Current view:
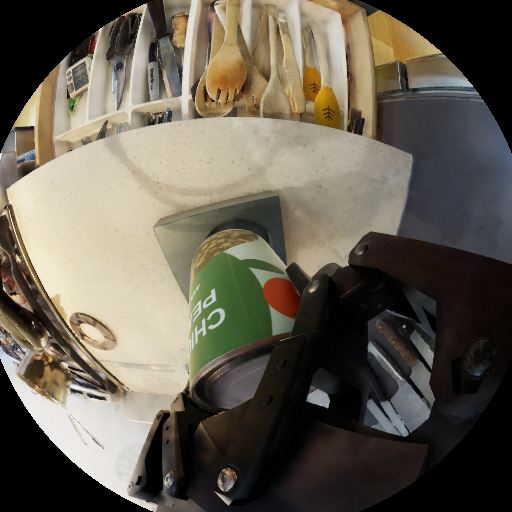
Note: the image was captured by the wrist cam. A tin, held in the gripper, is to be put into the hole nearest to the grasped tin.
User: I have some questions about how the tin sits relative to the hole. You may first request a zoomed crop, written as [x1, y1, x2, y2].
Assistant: [60, 150, 350, 440]
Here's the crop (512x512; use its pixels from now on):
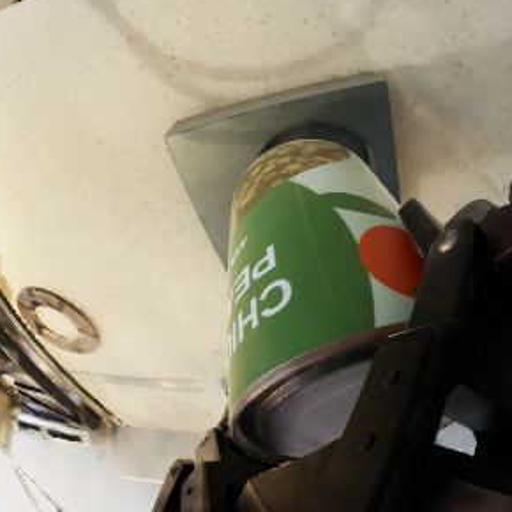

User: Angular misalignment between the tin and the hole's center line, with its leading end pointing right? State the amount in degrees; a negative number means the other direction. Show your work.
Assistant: Leading end at (306, 209)
50 mm back along its center line: (327, 274)
If it were straight, that would be at (318, 280)
The difference has a component of 10.1 px right
At about 2.61 px/mm, that's 10.1 / 2.61 = 3.9 mm
Its tail end leans asin(3.9 / 50) = 4° that way, so its leading end points left
Answer: -4

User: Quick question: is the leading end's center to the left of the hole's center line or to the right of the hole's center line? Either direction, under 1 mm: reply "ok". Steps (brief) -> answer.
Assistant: Leading end at (306, 209), hole at (315, 180)
Gap along the axis ≈ 36.6 mm
Pushed straight in, it lands at (301, 176)
Its miss has a component of 13.3 px left
Scale that way ≈ 1.66 px/mm
Offset = 13.3 / 1.66 = 8.0 mm
Answer: left

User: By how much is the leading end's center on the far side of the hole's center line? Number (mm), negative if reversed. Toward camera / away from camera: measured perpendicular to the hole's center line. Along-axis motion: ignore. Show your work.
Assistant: Leading end at (306, 209), hole at (315, 180)
Gap along the axis ≈ 36.6 mm
Pushed straight in, it lands at (301, 176)
Its miss has a component of 6.8 px to the near side
Scale that way ≈ 1.46 px/mm
Offset = 6.8 / 1.46 = 4.7 mm
Answer: -4.7

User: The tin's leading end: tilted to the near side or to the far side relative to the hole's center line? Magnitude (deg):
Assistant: far side, 3°

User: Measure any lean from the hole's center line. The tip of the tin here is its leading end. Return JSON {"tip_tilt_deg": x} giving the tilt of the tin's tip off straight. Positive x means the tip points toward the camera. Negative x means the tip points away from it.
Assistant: {"tip_tilt_deg": -3}

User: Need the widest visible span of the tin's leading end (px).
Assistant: 146 px

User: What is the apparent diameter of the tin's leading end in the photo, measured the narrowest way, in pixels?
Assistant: 126 px

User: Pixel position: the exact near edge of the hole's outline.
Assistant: (305, 121)

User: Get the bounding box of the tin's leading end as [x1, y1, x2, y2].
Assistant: [232, 138, 376, 267]

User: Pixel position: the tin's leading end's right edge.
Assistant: (376, 193)

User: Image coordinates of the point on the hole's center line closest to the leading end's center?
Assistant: (323, 214)
